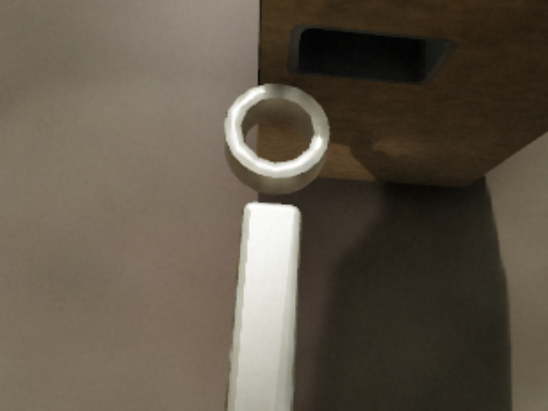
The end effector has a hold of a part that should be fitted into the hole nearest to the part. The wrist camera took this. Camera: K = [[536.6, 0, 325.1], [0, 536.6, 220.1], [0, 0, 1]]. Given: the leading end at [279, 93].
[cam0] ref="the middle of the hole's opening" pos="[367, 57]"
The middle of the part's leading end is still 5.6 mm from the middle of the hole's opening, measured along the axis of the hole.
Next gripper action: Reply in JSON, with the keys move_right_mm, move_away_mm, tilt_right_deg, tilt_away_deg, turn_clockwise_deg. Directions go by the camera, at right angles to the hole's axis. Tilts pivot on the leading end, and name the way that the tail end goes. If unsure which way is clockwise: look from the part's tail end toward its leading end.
{"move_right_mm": 12.7, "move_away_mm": -1.5, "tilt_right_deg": 0, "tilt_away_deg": 6, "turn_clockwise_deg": 0}
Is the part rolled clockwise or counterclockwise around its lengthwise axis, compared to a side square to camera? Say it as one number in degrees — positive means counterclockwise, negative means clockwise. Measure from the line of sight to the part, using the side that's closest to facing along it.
-1
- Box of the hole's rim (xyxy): [294, 26, 450, 83]
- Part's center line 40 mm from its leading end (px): [260, 377]
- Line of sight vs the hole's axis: 61 degrees
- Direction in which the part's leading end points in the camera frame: [0.03, -0.95, 0.32]
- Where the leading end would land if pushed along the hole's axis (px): [281, 59]
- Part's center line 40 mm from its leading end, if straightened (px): [263, 376]
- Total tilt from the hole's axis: 6 degrees
